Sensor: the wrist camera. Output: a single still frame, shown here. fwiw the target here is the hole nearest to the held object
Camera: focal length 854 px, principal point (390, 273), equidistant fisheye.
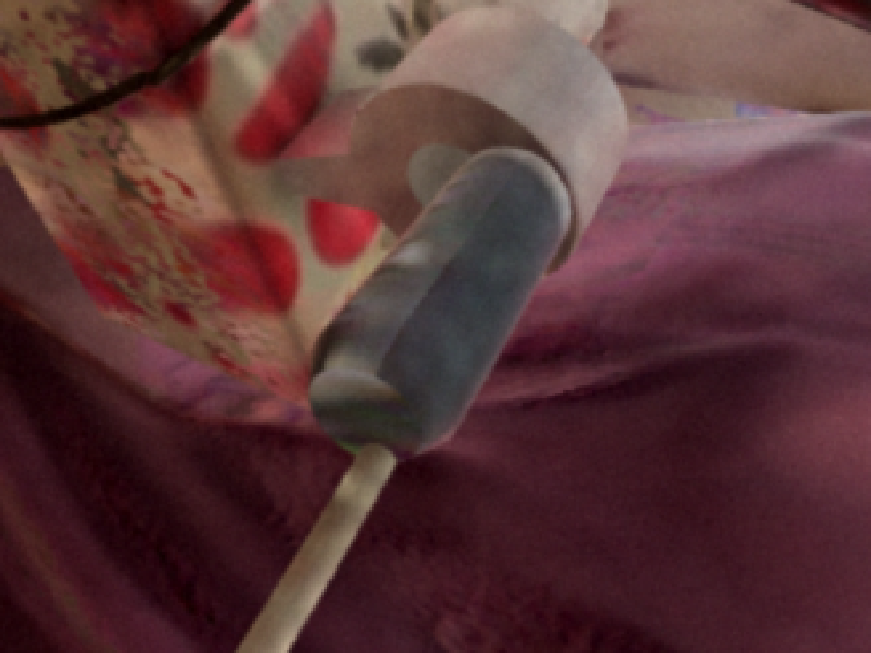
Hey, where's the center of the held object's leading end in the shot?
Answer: (520, 191)

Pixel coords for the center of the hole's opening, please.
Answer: (457, 191)

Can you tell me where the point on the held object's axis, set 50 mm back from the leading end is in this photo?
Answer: (411, 361)

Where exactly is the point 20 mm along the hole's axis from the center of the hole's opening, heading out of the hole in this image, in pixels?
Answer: (409, 257)

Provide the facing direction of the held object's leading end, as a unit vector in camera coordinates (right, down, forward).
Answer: [0.41, -0.54, 0.73]

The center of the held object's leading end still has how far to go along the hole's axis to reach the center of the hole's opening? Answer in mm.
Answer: 5.0 mm

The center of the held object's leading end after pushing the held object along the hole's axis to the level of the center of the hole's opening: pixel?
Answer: (530, 174)

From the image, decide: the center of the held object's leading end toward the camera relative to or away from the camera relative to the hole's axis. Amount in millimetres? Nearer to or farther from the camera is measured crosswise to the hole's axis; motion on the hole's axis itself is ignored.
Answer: Toward, 15.9 mm

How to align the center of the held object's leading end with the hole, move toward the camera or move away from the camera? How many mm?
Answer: Away, 15.9 mm

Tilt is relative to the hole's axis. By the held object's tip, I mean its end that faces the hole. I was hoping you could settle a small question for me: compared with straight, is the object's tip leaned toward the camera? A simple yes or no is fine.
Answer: No

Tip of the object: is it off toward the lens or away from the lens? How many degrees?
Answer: Away from the lens, 13.8°
